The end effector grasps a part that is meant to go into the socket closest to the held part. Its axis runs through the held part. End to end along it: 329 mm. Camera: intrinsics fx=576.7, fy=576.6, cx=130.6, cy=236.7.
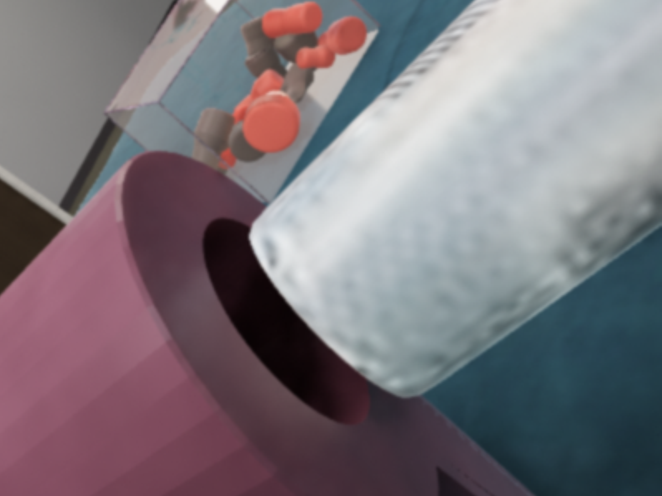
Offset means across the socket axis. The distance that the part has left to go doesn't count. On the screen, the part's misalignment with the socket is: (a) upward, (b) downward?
(b) downward

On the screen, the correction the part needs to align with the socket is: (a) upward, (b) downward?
(a) upward

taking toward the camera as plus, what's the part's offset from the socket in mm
-2.2 mm

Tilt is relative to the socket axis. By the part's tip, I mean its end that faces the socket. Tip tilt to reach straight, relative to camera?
6.6° away from the camera.

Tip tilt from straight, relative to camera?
6.6° toward the camera.

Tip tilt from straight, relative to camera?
6.6° toward the camera.

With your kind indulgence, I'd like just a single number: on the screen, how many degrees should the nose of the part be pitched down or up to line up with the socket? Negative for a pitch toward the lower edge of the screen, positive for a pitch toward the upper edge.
+5.7°
